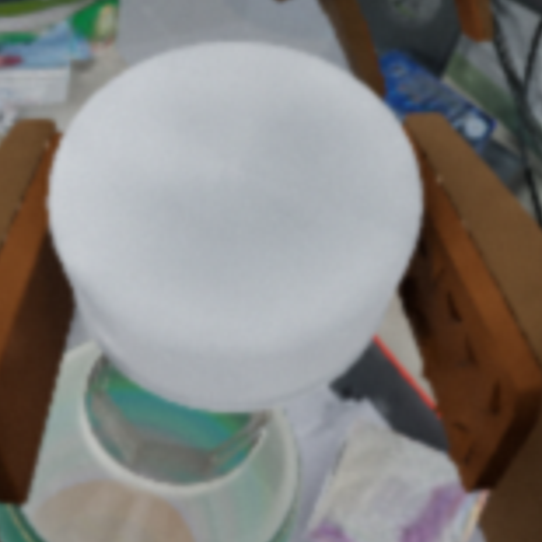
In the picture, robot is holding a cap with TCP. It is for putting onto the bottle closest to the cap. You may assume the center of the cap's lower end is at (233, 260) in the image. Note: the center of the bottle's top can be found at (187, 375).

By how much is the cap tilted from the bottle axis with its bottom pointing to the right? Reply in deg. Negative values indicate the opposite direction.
8
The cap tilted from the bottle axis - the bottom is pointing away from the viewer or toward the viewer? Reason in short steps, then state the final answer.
Bottom at (233, 260)
10 mm back along its center line: (234, 208)
If it were straight, that would be at (258, 192)
The difference has a component of 20.3 px toward the viewer
At about 8.59 px/mm, that's 20.3 / 8.59 = 2.4 mm
Its rear end leans asin(2.4 / 10) = 14° that way, so its bottom points away from the viewer
Answer: away
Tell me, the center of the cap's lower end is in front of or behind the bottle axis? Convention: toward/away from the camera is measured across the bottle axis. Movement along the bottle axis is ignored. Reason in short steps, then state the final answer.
Bottom at (233, 260), bottle at (187, 375)
Gap along the axis ≈ 29.7 mm
Pushed straight on, it lands at (183, 386)
Its miss has a component of 11.2 px toward the viewer
Scale that way ≈ 6.53 px/mm
Offset = 11.2 / 6.53 = 1.7 mm
Answer: in front
